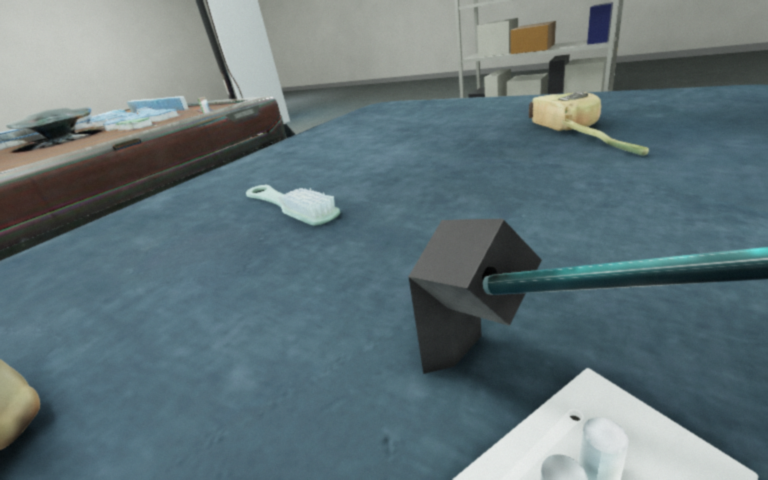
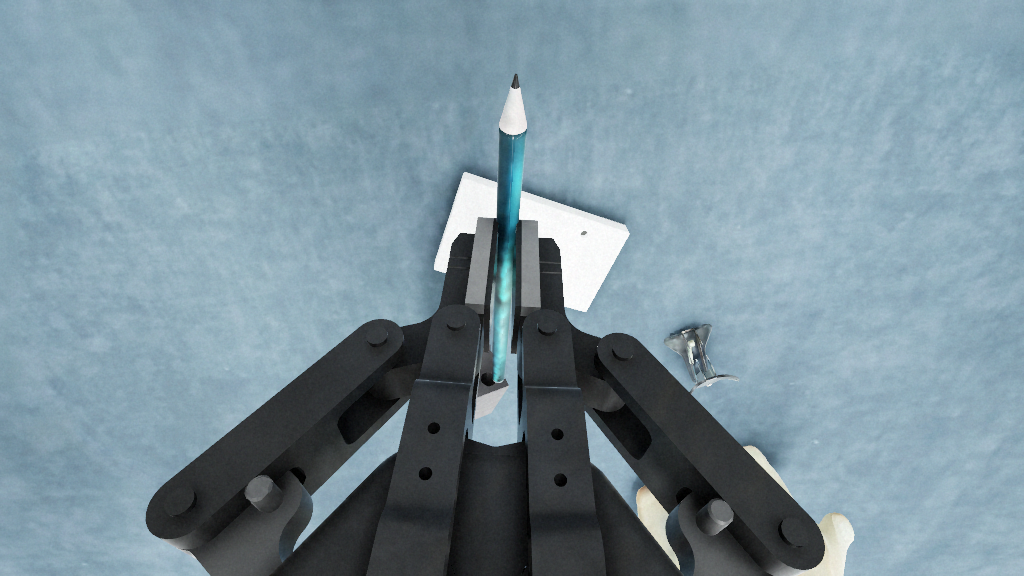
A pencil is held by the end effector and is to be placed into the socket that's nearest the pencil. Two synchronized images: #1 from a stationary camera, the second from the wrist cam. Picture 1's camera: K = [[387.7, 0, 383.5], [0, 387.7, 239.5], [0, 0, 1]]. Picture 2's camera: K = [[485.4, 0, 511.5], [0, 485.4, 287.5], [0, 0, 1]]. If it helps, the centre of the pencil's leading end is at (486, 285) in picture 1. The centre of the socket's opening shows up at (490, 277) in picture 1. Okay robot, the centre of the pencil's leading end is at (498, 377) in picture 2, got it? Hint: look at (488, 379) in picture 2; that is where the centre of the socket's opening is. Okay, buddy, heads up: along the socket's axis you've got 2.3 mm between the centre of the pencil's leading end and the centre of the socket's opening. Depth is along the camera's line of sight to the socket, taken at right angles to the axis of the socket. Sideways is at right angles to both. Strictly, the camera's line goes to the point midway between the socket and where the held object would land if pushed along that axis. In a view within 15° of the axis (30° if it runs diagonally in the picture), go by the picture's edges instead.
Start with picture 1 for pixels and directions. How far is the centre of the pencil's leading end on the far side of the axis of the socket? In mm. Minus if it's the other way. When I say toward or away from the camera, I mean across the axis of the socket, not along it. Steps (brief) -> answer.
Picture 1: leading end at (486, 285), socket at (490, 277)
Picture 2: leading end at (498, 377), socket at (488, 379)
Let g be the gap along the axis, d the offset away from picture 1's camera, and s the offset downward in picture 1
s ≈ 3.1 mm
In picture 1 it looks -0.8 mm out along the axis: 0.72 g + 0.7 d - 0.01 s = -0.8
In picture 2 it looks 4.0 mm across the axis (right is positive): -0.98 d + 0.19 s = 4.0
Solving: g = 2.3 mm, d = -3.5 mm
Final answer: -3.5
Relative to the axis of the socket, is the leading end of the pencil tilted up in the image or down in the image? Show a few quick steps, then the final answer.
Leading end at (486, 285)
50 mm back along its center line: (650, 272)
If it were straight, that would be at (636, 312)
The difference has a component of 42.4 px up in the image
At about 3.98 px/mm, that's 42.4 / 3.98 = 10.7 mm
Its back end leans asin(10.7 / 50) = 12° that way, so its leading end points down in the image
Final answer: down
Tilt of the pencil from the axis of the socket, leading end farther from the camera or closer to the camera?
closer
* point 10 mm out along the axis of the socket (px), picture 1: (511, 280)
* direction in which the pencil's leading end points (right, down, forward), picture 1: [-0.65, 0.15, 0.75]
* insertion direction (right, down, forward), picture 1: [-0.50, -0.03, 0.86]
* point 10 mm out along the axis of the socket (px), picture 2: (493, 370)
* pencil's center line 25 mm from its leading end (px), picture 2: (499, 357)
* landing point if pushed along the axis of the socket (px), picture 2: (496, 379)
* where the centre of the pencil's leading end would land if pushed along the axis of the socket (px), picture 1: (482, 284)
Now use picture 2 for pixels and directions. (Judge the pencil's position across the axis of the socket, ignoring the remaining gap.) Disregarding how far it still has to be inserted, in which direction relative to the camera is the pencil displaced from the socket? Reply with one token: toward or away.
away
